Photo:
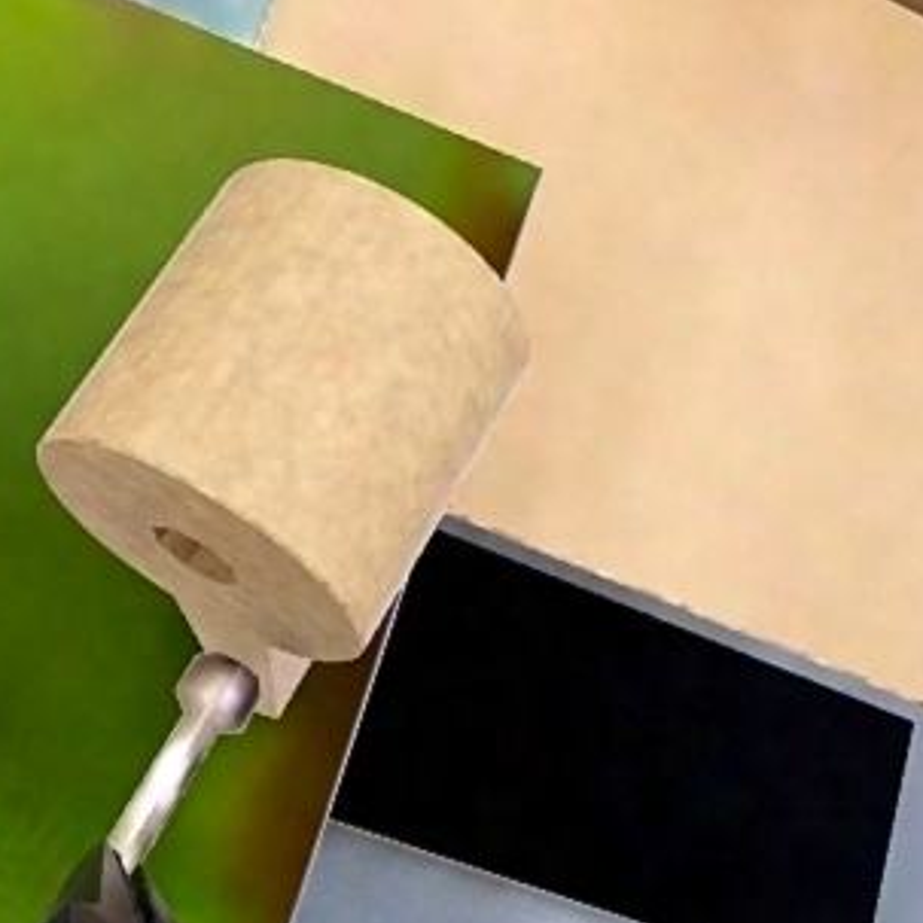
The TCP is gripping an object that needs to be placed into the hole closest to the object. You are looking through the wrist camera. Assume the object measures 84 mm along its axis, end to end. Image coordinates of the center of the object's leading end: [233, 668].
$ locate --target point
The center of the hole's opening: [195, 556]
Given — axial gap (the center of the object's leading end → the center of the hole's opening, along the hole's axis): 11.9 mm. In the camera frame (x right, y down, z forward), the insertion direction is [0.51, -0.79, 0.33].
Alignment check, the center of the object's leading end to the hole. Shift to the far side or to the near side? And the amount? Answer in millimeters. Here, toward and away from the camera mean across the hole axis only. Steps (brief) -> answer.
Leading end at [233, 668], hole at [195, 556]
Gap along the axis ≈ 11.9 mm
Pushed straight in, it lands at [276, 599]
Its miss has a component of 6.7 px to the near side
Scale that way ≈ 1.89 px/mm
Offset = 6.7 / 1.89 = 3.5 mm
So: 3.5 mm to the far side

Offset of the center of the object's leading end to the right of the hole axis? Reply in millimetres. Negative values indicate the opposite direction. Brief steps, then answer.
Leading end at [233, 668], hole at [195, 556]
Gap along the axis ≈ 11.9 mm
Pushed straight in, it lands at [276, 599]
Its miss has a component of 91.4 px right
Scale that way ≈ 6.92 px/mm
Offset = 91.4 / 6.92 = 13.2 mm
So: 13.2

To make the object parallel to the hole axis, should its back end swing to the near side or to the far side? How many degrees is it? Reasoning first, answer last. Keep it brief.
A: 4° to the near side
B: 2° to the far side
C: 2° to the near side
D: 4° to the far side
If it were straight, the object would be seen about 77° from end-on
It's seen about 73° from end-on
Its back end leans 77 - 73 = 4° to the near side, so its leading end points to the far side
So: D
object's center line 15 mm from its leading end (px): [178, 760]
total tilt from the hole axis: 4°
